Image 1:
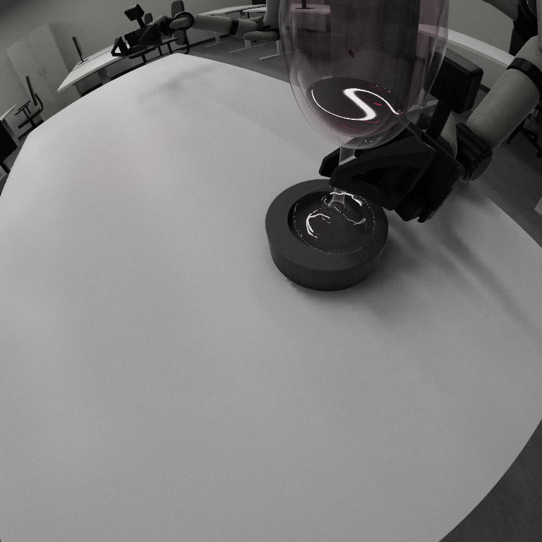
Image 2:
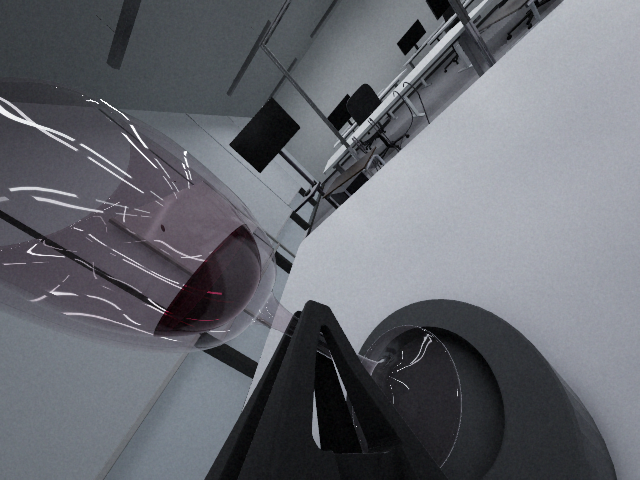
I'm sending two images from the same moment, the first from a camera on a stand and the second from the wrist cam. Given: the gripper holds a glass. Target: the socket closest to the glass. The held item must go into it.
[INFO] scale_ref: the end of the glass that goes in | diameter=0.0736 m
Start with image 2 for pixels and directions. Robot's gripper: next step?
Tilt the glass's rear end 3.9° up in the image and 6.2° towards the camera, pivoting on its leading end. Shift the glass 7.1 mm up in the image and 7.0 mm towards the camera. Then guide it straight in.
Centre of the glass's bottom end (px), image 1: [334, 218]
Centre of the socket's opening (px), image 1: [327, 217]
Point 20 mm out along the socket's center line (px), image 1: [328, 202]
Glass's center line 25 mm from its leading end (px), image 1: [337, 201]
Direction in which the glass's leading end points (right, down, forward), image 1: [0.07, 0.42, 0.90]
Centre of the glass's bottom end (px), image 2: [398, 388]
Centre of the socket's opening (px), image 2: [421, 389]
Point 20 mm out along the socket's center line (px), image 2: [399, 373]
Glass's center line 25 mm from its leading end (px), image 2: [365, 369]
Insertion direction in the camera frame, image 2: [0.72, 0.64, 0.28]
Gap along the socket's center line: 7.4 mm
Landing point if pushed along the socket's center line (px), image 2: [406, 394]
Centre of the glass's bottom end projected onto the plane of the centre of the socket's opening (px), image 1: [333, 224]
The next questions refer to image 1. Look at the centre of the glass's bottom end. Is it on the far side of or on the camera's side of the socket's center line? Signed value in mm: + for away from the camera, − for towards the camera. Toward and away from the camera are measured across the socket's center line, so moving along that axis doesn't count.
-7.4
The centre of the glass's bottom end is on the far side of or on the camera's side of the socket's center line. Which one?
Camera's side
